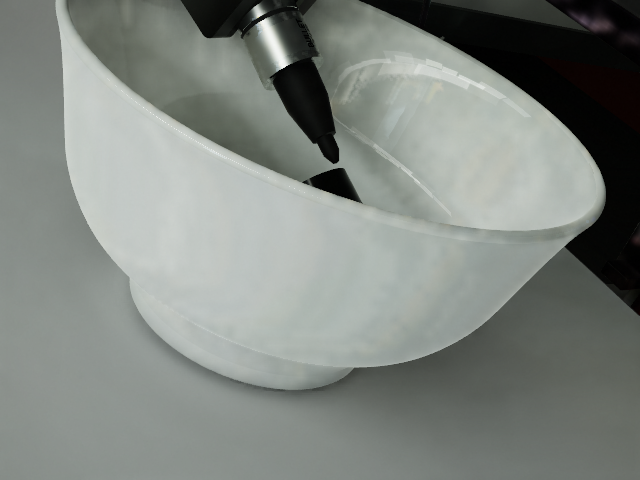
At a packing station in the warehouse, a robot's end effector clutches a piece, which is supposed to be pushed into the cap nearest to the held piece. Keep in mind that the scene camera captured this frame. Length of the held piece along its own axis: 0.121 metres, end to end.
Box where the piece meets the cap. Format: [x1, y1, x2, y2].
[270, 40, 450, 220]
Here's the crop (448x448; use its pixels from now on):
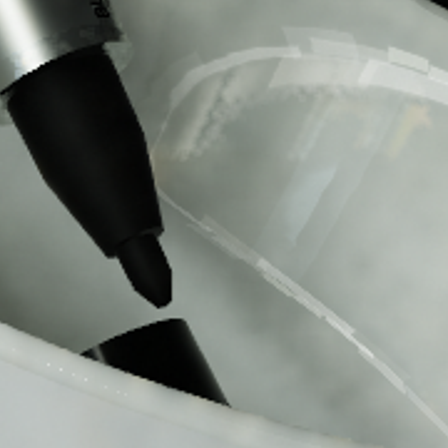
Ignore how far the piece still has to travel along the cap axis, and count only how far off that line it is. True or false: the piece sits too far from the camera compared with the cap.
False
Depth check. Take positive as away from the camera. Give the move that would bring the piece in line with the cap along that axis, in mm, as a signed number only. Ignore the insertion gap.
+2
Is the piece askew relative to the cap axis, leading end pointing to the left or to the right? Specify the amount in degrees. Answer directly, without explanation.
0 deg
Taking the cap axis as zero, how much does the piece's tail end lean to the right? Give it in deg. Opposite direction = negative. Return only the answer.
0
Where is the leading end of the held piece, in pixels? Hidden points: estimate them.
[165, 307]
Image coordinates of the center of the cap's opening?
[111, 356]
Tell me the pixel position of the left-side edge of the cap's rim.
[46, 387]
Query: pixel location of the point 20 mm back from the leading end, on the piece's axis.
[75, 119]
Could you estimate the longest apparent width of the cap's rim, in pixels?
143
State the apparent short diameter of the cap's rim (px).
29
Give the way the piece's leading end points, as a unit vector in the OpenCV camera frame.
[0.42, 0.89, -0.16]
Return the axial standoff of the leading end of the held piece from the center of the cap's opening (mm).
2
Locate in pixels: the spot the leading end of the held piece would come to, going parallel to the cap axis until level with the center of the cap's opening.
[173, 323]
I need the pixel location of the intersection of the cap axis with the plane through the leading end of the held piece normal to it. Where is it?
[104, 340]
